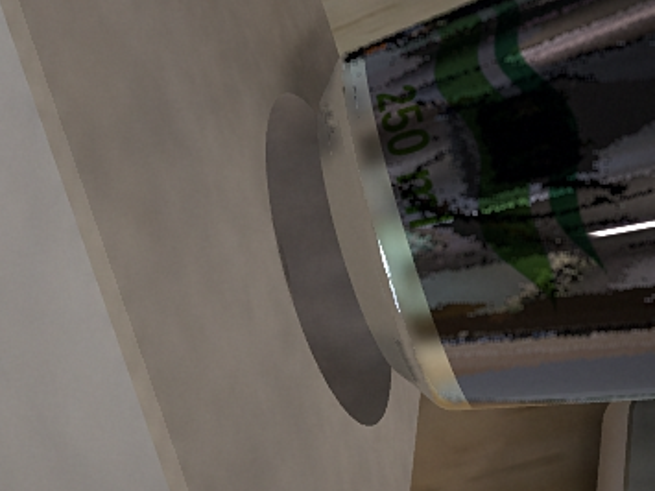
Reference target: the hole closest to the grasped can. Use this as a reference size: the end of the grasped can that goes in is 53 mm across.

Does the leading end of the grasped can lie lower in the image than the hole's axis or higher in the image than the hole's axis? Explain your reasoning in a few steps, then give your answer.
Leading end at (368,228), hole at (338,248)
Gap along the axis ≈ 6.3 mm
Pushed straight in, it lands at (329,237)
Its miss has a component of 12.5 px toward the top of the picture
Scale that way ≈ 6.14 px/mm
Offset = 12.5 / 6.14 = 2.0 mm
So: higher

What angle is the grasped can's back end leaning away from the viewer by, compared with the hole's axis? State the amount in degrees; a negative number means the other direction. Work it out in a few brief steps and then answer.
Leading end at (368,228)
30 mm back along its center line: (609,171)
If it were straight, that would be at (611,171)
The difference has a component of 1.2 px away from the viewer
At about 1.72 px/mm, that's 1.2 / 1.72 = 0.7 mm
Its back end leans asin(0.7 / 30) = 1° that way, so its leading end points toward the viewer
So: 1

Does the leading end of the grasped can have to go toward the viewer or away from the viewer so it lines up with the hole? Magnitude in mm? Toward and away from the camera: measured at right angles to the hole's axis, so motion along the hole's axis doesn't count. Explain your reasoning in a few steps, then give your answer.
Leading end at (368,228), hole at (338,248)
Gap along the axis ≈ 6.3 mm
Pushed straight in, it lands at (329,237)
Its miss has a component of 6.6 px toward the viewer
Scale that way ≈ 1.63 px/mm
Offset = 6.6 / 1.63 = 4.0 mm
So: away, 4.0 mm

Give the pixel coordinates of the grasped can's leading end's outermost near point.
(332,234)

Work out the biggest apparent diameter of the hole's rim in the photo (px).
343 px

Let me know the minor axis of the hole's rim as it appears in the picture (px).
93 px

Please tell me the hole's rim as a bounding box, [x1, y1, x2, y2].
[265, 93, 391, 426]

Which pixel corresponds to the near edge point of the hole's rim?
(281,263)

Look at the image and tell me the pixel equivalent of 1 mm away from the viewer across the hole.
1.6

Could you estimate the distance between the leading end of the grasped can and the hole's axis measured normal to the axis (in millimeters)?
4.5 mm
